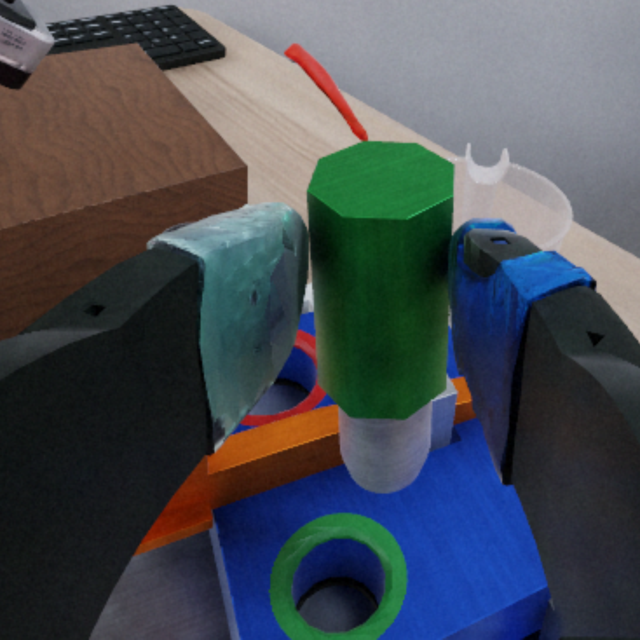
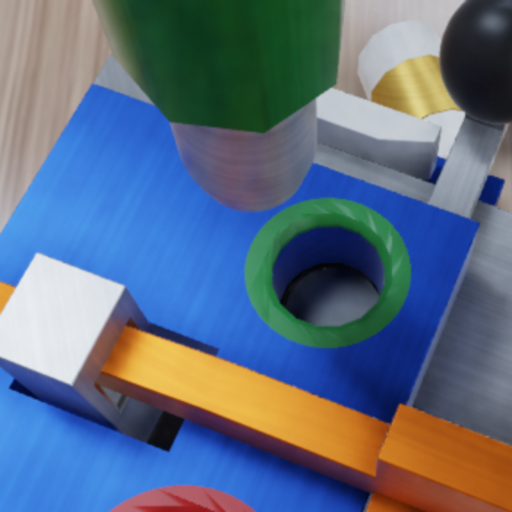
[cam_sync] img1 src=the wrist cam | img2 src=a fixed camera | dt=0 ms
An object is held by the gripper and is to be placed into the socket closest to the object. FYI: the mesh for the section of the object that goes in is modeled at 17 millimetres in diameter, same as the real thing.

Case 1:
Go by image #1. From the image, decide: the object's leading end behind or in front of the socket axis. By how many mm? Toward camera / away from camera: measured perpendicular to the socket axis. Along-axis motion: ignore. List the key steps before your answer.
Image #1: leading end at [385, 459], socket at [339, 577]
Image #2: leading end at [251, 162], socket at [327, 270]
Let g be the gap along the axis, d the offset away from image #1's camera, and s the offset to the right in image #1
s ≈ 6.9 mm
In image #1 it looks 18.7 mm out along the axis: 0.52 g + 0.85 d - 0.03 s = 18.7
In image #2 it looks 14.5 mm out along the axis: 0.46 g - 0.54 d + 0.7 s = 14.5
Solving: g = 27.4 mm, d = 5.5 mm
So: 5.5 mm behind
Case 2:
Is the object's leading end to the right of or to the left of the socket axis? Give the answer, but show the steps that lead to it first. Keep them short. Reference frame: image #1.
Leading end at [385, 459], socket at [339, 577]
Gap along the axis ≈ 27.3 mm
Pushed straight in, it lands at [376, 551]
Its miss has a component of 34.3 px to the right
Scale that way ≈ 4.96 px/mm
Offset = 34.3 / 4.96 = 6.9 mm
So: Right
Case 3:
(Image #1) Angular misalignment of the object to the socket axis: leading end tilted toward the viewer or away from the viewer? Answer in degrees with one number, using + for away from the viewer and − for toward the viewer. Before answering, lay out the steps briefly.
If it were straight, the object would be seen about 38° from end-on
It's seen about 38° from end-on
Its tail end leans 38 - 38 = 0°
So: 0
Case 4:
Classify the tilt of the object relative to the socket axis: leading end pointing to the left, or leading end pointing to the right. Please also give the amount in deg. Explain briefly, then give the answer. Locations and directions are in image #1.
Leading end at [385, 459]
50 mm back along its center line: [384, 246]
If it were straight, that would be at [407, 246]
The difference has a component of 23.6 px to the left
At about 6.16 px/mm, that's 23.6 / 6.16 = 3.8 mm
Its tail end leans asin(3.8 / 50) = 4° that way, so its leading end points to the right
So: 4° right
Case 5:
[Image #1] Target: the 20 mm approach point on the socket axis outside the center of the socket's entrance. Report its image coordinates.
[344, 510]
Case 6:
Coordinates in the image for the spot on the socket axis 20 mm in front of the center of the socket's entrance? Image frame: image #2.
[321, 202]
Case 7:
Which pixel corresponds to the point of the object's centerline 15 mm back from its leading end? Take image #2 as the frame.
[239, 88]
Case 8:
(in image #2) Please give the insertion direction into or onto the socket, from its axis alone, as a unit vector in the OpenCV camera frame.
[-0.03, 0.29, 0.96]
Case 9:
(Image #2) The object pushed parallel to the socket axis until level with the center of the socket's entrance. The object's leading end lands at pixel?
[273, 263]
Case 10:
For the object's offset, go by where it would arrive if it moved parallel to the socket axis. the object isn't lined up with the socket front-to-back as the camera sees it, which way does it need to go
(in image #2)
forward, toward the camera
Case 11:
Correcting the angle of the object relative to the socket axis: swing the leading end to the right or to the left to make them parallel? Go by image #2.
Right
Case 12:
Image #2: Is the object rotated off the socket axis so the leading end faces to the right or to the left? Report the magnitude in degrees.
3° left
